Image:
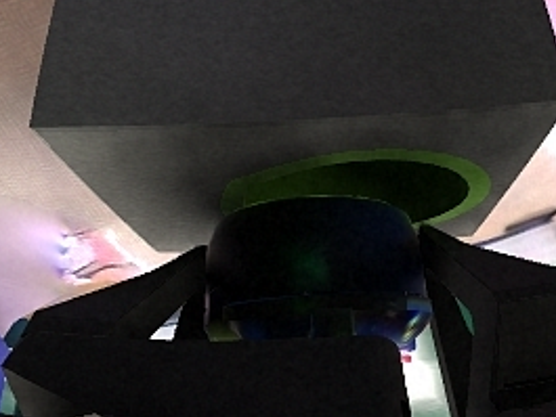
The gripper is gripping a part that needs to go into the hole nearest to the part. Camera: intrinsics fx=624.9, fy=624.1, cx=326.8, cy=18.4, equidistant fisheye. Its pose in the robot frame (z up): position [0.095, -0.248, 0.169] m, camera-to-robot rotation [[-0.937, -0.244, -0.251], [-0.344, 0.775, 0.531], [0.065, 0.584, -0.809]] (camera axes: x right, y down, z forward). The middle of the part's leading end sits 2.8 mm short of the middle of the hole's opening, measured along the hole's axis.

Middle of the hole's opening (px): (356, 203)
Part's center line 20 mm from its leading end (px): (316, 287)
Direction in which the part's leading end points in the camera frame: [-0.06, -0.83, 0.56]
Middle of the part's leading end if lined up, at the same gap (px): (357, 212)
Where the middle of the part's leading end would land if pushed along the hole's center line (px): (312, 212)
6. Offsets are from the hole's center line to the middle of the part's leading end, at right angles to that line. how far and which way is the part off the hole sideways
13.1 mm left
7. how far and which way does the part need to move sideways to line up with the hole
13.1 mm right
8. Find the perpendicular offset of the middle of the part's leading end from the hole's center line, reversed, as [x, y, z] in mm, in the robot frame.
[-9.6, -10.9, 2.5]
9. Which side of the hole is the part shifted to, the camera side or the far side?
The far side, 6.7 mm.
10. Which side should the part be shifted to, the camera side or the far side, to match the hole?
The camera side, 6.7 mm.
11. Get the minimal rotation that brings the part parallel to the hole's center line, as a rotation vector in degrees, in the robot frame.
[0, 0, 0]
